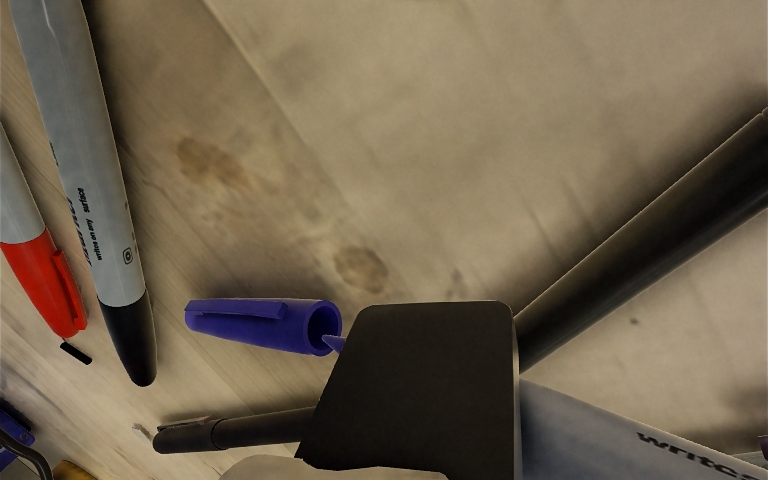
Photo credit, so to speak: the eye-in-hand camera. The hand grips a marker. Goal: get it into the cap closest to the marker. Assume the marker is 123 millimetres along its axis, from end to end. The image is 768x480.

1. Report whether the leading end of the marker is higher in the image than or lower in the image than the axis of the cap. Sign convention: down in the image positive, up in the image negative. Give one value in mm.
1.7
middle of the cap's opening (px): (323, 328)
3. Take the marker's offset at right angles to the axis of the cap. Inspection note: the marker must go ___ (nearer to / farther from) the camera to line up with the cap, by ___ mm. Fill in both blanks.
Farther from, 9.4 mm
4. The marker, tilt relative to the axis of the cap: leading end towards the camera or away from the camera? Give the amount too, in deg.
4 deg away
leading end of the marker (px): (323, 337)
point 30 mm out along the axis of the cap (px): (450, 340)
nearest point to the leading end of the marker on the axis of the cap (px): (357, 331)
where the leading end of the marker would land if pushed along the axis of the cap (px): (288, 333)
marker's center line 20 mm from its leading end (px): (407, 375)
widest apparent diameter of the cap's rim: 45 px
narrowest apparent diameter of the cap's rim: 30 px
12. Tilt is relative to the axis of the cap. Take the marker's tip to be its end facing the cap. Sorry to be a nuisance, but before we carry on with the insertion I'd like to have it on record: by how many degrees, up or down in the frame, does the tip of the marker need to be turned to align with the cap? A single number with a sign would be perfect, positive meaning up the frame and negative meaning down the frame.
-12°
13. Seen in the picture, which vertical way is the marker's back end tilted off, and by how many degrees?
Down, 12°
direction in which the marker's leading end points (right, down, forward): [-0.73, -0.13, 0.67]
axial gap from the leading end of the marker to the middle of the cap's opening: 9.3 mm
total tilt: 12 deg
